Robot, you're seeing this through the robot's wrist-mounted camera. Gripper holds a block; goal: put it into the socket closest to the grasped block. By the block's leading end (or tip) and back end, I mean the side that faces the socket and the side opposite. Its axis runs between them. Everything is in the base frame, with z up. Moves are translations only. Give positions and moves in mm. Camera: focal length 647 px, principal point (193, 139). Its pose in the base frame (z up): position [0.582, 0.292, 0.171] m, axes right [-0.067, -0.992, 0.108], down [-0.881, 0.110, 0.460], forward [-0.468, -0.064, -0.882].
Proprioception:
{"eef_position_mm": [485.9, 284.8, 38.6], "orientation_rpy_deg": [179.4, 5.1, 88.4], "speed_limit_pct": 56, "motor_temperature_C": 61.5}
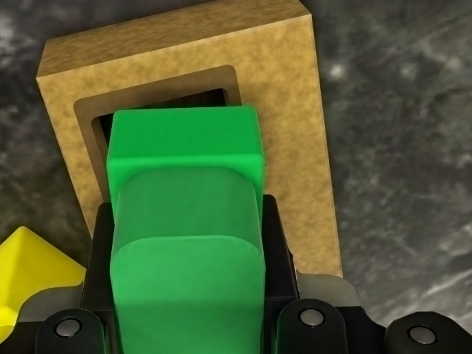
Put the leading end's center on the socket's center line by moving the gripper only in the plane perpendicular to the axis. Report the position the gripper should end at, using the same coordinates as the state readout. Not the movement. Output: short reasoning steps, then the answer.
Now at [485.9, 284.8, 38.6]
Move by [-6.5, 0.4, 0.0]
x: 485.9 - 6.5 = 479.4
y: 284.8 + 0.4 = 285.2
z: 38.6 + 0.0 = 38.6
=> [479.4, 285.2, 38.6]
